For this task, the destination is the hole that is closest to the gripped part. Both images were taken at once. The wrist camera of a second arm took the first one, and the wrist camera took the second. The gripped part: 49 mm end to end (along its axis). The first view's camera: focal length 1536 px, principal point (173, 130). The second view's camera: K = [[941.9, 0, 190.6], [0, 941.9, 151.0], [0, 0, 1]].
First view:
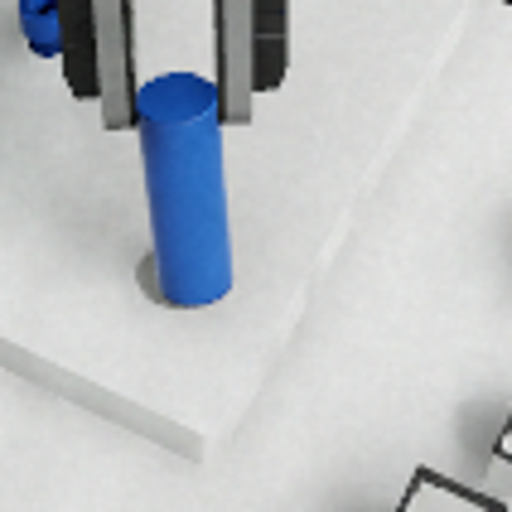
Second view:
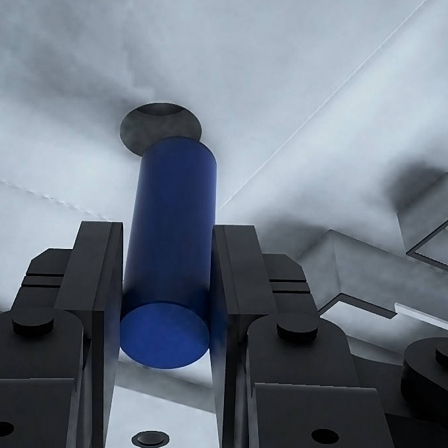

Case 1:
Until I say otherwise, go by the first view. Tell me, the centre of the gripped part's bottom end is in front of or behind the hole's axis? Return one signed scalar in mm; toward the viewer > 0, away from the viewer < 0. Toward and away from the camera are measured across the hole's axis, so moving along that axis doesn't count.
4.9

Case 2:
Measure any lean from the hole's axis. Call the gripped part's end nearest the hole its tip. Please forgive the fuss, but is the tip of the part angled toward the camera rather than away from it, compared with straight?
Yes

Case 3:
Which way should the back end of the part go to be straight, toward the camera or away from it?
Toward the camera, by 12°.
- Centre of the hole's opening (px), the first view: (176, 274)
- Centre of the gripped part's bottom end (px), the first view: (195, 281)
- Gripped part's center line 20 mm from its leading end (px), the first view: (188, 210)
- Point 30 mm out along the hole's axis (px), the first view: (176, 190)
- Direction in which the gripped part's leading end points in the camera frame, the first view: [0.09, 0.77, 0.63]
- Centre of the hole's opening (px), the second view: (160, 132)
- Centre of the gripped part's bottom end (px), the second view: (178, 166)
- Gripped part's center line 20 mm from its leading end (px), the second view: (173, 226)
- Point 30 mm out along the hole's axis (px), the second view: (162, 246)
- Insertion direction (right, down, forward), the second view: [-0.03, -0.72, 0.69]
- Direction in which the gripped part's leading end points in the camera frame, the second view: [0.04, -0.57, 0.82]
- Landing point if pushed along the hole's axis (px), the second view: (178, 149)
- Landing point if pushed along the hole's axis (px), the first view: (195, 294)
